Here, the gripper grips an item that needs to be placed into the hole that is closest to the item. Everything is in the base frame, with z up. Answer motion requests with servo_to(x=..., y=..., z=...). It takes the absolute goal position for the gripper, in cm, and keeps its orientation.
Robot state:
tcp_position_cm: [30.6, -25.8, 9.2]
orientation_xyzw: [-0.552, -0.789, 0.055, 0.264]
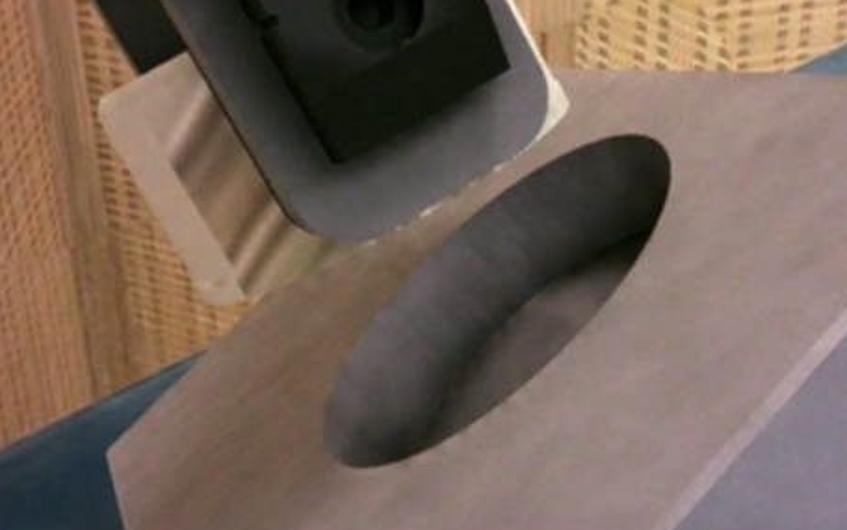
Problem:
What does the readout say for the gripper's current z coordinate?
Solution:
9.2 cm
